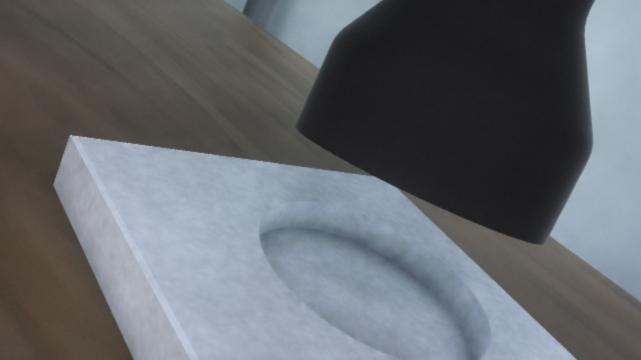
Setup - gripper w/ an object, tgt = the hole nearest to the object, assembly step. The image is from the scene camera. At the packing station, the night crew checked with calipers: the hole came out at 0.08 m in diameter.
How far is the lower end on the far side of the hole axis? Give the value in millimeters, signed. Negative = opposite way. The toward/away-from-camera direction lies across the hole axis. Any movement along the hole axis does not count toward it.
-1.6
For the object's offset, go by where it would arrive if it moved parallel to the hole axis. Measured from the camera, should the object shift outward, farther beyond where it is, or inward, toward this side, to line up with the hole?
Outward
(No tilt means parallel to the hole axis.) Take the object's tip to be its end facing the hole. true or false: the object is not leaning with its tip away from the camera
true
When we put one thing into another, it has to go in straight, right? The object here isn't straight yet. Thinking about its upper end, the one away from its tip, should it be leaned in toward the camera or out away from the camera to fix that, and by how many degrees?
In toward the camera, 13 degrees.
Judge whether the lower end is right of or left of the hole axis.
Left
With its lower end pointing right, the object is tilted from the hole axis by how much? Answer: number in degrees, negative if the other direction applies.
4
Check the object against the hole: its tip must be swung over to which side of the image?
Left
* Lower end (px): (417, 182)
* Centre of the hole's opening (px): (377, 274)
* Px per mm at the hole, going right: 3.2
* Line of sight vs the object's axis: 85°
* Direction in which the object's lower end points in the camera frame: [-0.41, 0.90, 0.14]
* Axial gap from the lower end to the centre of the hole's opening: 33.4 mm
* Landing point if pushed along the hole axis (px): (366, 270)
